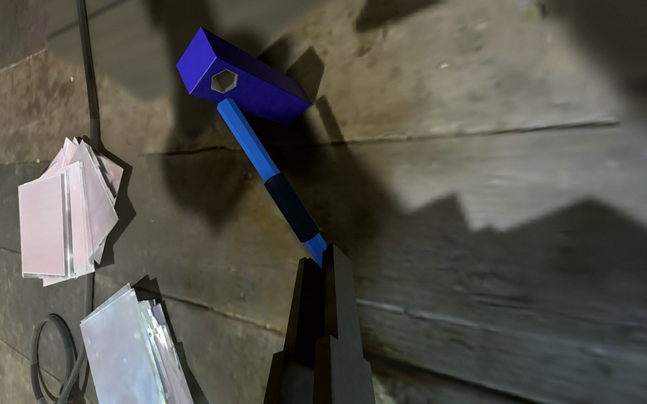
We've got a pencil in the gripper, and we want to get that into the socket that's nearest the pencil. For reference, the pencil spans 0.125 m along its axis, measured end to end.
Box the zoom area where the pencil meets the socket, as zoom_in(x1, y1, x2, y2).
zoom_in(160, 40, 280, 160)
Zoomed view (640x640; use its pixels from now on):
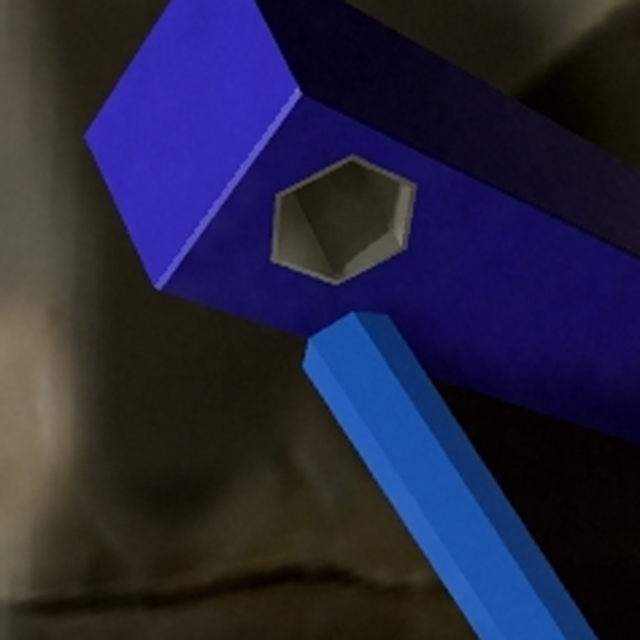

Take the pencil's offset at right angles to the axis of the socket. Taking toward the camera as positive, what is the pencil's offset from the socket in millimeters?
1.7 mm

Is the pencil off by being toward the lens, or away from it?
Toward the lens, 1.7 mm.

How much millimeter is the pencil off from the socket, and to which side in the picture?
4.9 mm to the left

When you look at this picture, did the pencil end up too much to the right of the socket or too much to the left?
left

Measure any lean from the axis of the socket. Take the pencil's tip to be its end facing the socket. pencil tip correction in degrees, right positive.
6

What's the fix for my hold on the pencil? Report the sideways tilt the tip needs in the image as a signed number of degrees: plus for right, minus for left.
6°

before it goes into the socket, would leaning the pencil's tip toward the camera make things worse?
yes

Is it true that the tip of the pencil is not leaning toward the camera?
No

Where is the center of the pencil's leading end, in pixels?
(345, 340)

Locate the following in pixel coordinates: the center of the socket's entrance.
(344, 222)

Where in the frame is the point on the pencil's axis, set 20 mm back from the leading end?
(461, 519)

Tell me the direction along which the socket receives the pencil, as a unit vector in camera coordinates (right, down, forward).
[-0.46, -0.86, 0.23]

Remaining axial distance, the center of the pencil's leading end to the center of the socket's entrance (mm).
13.9 mm

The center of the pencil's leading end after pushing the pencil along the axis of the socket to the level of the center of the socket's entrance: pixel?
(290, 229)

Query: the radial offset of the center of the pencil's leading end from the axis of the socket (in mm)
5.2
